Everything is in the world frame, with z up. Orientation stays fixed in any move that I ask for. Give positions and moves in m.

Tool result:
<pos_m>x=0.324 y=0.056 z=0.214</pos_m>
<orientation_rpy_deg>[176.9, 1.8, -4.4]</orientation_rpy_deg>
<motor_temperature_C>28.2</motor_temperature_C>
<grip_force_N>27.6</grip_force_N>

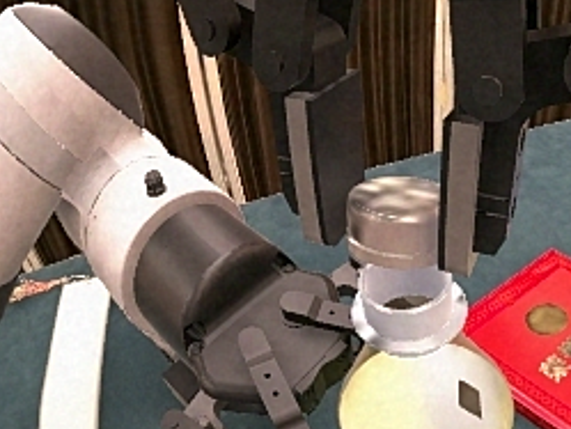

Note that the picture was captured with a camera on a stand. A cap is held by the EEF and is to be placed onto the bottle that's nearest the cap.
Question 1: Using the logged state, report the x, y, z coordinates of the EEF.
x=0.324 y=0.056 z=0.214
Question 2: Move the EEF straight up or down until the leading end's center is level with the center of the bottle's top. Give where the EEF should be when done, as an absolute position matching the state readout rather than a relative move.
x=0.324 y=0.056 z=0.204
